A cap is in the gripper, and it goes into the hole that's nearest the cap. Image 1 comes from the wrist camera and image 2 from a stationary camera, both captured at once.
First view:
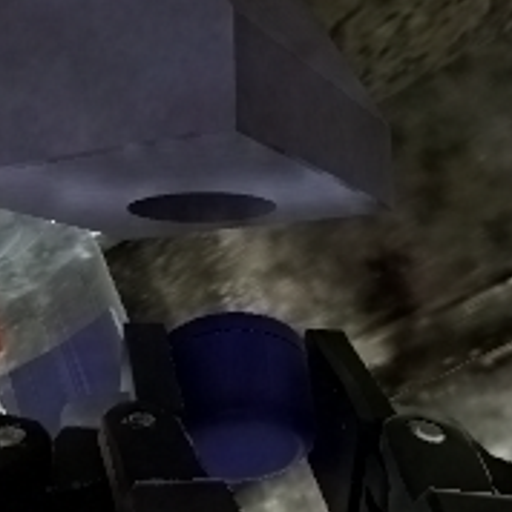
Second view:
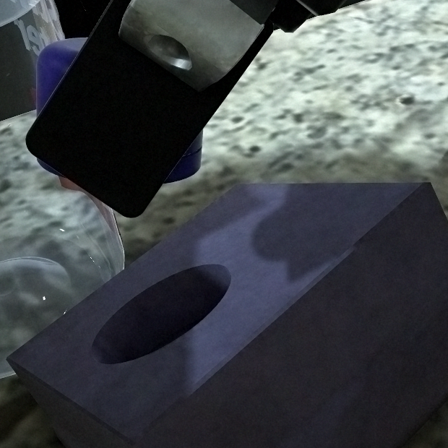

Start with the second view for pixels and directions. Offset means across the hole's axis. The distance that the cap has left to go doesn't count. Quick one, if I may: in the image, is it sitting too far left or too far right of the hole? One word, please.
right
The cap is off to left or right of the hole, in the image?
Right
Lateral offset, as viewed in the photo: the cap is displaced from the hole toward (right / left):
Right
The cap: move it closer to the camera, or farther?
Farther
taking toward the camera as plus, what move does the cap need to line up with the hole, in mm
-6.9 mm
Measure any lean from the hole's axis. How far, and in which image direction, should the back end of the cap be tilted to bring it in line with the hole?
31° to the left
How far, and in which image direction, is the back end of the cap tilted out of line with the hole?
31° to the right
